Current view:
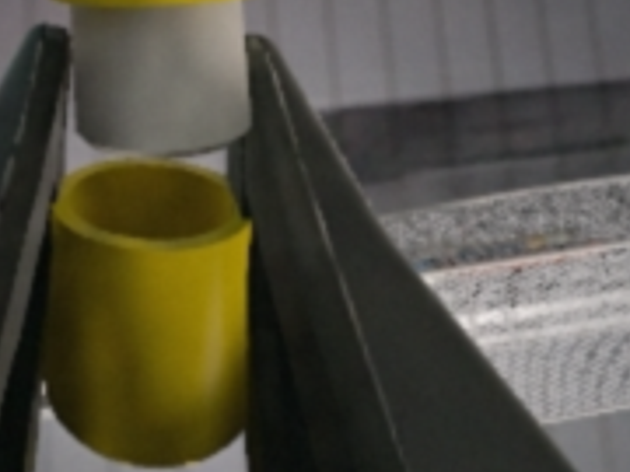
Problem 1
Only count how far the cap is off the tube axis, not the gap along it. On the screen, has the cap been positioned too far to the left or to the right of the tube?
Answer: It has been positioned too far to the left.
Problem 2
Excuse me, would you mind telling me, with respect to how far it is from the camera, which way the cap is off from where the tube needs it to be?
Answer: Too far from the camera
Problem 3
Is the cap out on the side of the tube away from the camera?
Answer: Yes
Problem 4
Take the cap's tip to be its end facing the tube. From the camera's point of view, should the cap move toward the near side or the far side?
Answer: Toward the near side.
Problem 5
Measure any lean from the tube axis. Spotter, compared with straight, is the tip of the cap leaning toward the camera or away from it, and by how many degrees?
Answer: Toward the camera, 2°
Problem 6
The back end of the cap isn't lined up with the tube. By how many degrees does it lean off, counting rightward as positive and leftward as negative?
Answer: -4°
